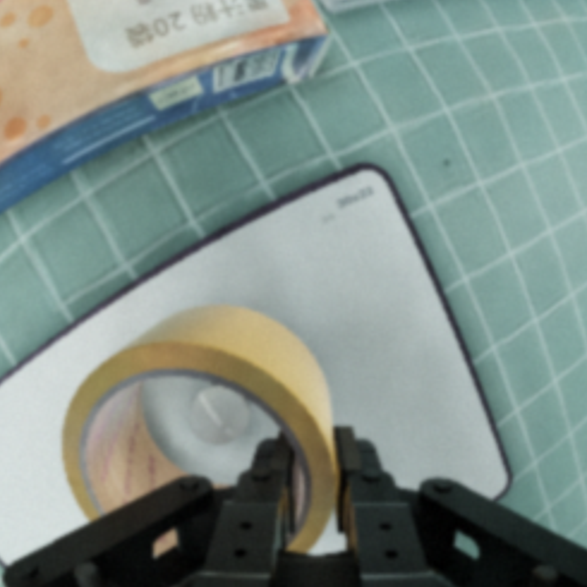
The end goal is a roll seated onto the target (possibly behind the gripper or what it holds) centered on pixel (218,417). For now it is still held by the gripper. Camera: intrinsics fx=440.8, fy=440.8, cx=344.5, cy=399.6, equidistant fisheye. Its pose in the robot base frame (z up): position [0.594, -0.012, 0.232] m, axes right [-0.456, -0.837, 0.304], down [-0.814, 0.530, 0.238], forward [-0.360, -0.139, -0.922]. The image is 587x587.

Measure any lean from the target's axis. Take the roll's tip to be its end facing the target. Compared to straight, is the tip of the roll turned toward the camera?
Yes
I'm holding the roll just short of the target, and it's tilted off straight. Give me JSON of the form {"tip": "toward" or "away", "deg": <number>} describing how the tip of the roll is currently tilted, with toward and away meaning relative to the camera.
{"tip": "toward", "deg": 8}
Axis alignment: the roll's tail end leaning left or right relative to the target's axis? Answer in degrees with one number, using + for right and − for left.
-15
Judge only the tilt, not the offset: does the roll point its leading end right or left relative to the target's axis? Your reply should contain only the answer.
right
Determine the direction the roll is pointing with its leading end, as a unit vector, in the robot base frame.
[0.01, -0.29, -0.96]
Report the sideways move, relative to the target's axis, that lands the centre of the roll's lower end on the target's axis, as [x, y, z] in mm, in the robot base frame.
[-4.7, 4.0, 0.0]
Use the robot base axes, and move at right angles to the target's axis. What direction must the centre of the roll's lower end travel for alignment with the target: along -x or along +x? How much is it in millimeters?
-x, 4.7 mm
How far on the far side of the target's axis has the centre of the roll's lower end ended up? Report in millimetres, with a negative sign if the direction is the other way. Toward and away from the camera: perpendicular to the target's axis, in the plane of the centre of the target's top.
-6.0
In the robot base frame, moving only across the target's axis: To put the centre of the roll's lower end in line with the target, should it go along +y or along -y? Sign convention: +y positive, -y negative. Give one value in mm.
4.0
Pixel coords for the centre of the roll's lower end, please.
(221, 412)
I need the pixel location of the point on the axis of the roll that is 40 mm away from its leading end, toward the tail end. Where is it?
(200, 460)
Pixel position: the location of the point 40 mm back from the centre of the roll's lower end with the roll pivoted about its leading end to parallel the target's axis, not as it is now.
(226, 443)
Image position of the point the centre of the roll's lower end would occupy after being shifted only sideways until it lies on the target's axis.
(219, 426)
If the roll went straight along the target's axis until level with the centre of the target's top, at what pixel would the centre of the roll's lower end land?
(220, 404)
